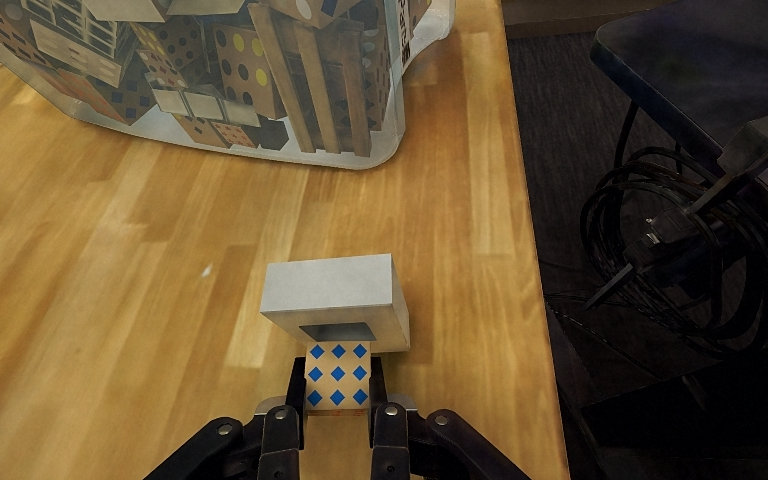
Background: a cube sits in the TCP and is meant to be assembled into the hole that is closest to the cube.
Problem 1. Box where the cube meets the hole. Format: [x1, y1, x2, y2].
[290, 300, 420, 430]
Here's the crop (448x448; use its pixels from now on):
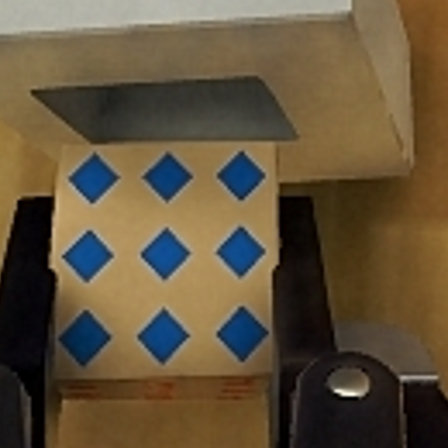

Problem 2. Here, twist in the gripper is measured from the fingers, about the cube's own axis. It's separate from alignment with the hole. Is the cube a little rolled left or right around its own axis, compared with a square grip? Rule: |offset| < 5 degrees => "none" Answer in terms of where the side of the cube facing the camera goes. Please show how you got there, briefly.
Across its leading end, its midline runs from (69, 161) to (272, 164)
Square in the fingers, that would run from (69, 161) to (272, 164)
So it's rolled about 0°
Final answer: none

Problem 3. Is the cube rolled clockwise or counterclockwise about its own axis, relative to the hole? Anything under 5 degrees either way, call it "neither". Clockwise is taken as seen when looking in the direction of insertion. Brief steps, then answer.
Across its leading end, its midline runs from (69, 161) to (272, 164)
Matched to the hole, that would run from (74, 167) to (270, 157)
So it's rolled about 14° clockwise
Final answer: Clockwise

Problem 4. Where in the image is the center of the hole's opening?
(172, 116)

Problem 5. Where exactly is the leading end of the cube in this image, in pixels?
(171, 162)

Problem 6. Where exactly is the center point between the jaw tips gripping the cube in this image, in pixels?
(168, 254)

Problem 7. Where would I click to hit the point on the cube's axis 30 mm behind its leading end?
(159, 386)

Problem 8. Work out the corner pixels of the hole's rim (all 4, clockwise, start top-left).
(25, 89), (260, 75), (302, 140), (98, 150)

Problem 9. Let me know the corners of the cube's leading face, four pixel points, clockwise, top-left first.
(60, 134), (278, 137), (266, 187), (76, 184)

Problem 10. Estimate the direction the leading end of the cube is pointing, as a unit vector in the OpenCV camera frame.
[-0.01, -0.86, 0.50]

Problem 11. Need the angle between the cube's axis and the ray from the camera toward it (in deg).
76 degrees

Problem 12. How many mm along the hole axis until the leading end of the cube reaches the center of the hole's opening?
6.9 mm

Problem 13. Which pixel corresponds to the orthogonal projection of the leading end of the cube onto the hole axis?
(170, 162)

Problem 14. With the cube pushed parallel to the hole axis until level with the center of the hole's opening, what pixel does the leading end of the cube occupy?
(173, 116)

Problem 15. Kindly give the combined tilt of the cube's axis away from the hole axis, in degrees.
0 degrees
